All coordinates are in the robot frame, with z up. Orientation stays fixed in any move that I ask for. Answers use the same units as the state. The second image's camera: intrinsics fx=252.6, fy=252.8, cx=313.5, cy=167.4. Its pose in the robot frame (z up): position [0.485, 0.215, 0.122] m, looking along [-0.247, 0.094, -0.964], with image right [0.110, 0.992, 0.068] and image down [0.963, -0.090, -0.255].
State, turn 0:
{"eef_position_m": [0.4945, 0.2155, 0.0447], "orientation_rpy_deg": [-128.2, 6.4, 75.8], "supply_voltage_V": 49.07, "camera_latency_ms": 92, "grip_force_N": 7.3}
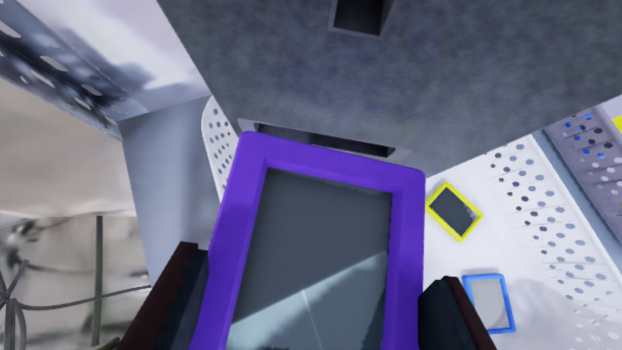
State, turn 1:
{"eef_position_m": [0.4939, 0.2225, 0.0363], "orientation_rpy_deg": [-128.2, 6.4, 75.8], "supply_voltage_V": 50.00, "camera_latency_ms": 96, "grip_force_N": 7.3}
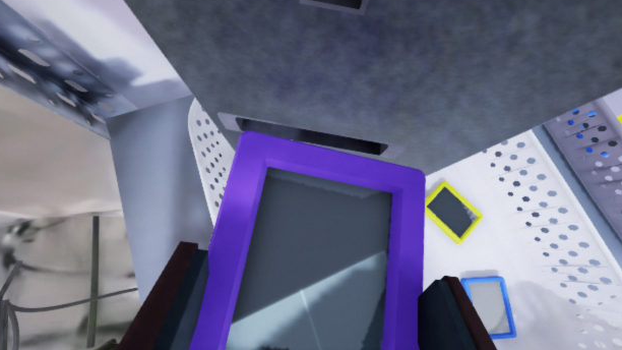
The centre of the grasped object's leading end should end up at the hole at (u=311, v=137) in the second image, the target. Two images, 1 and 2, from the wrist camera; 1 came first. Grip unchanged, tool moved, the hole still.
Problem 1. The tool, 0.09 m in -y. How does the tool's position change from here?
[0.0000, -0.0900, 0.0000]

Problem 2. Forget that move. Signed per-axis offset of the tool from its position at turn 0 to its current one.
[-0.0006, 0.0070, -0.0084]
